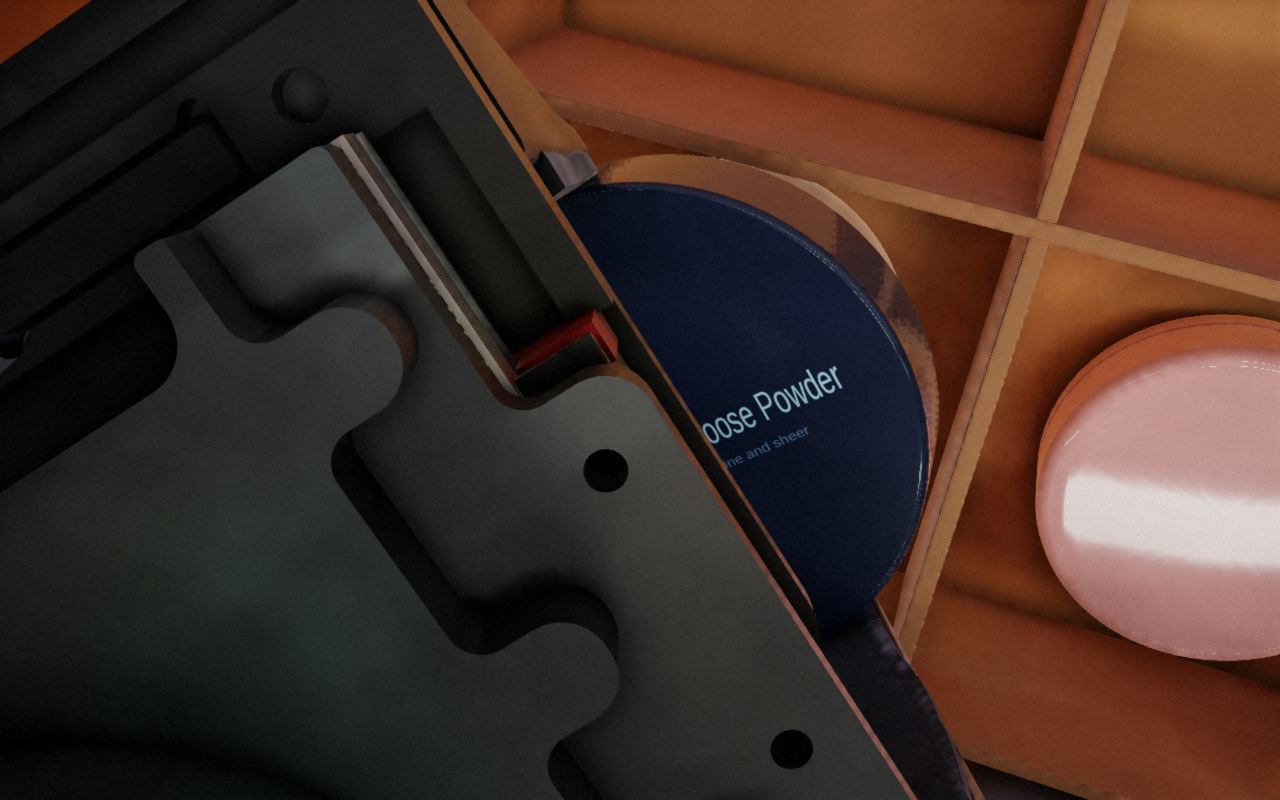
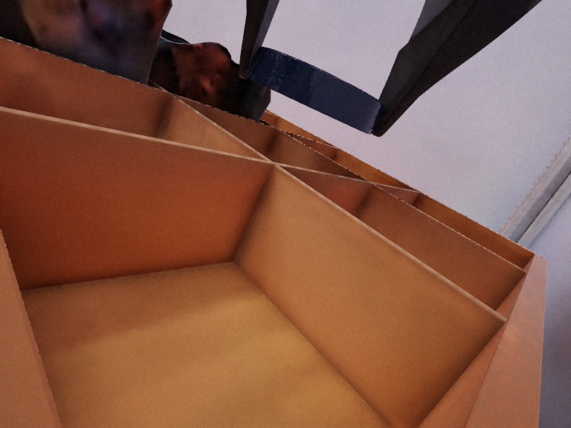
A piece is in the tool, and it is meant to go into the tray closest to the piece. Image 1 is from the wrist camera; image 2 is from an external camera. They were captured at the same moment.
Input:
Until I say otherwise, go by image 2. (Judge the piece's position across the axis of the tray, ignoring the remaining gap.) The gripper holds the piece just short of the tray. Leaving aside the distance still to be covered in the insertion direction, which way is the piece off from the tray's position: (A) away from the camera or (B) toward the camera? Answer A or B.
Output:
B
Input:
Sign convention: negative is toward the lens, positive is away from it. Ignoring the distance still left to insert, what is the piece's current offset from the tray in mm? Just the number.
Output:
-13.2
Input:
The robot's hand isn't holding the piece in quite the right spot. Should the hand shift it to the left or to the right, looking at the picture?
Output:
It should shift it to the left.
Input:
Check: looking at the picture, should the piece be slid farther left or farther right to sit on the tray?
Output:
Farther left
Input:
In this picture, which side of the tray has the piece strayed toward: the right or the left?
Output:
It has strayed toward the right.
